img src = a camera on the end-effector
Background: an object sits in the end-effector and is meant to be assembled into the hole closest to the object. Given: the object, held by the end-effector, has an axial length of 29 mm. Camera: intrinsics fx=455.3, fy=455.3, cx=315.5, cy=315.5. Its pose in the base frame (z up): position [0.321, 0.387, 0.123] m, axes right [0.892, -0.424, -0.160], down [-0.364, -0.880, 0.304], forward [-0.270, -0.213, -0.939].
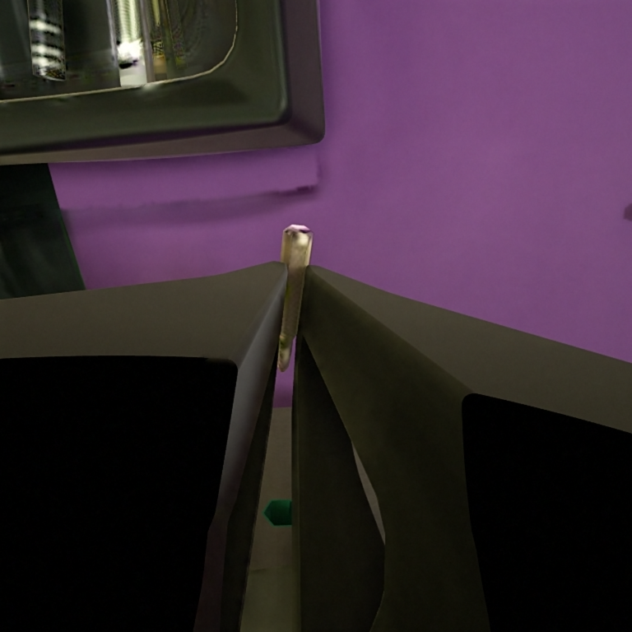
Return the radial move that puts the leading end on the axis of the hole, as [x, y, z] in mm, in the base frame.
[2.7, -1.6, 2.4]
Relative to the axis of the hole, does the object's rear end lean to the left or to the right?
right
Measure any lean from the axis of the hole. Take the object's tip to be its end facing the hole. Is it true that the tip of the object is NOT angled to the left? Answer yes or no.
no
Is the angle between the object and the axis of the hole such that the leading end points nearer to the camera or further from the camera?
further
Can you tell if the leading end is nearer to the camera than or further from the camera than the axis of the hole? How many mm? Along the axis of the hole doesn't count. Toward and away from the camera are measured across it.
2.9 mm further
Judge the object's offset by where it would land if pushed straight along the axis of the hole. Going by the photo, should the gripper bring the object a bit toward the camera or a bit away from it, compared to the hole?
A bit toward the camera, 2.9 mm.
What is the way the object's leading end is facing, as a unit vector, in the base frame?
[-0.57, -0.79, -0.22]
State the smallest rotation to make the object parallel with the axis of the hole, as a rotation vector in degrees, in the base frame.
[-11, 7, 4]
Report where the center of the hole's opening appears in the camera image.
x=282, y=512
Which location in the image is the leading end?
x=282, y=370
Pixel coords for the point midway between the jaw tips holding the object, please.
x=291, y=296
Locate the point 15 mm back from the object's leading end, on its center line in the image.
x=290, y=304
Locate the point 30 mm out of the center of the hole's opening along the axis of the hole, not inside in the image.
x=294, y=386
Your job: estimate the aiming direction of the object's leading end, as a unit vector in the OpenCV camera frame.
[-0.13, 0.84, 0.53]
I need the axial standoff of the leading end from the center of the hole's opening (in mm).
31.9
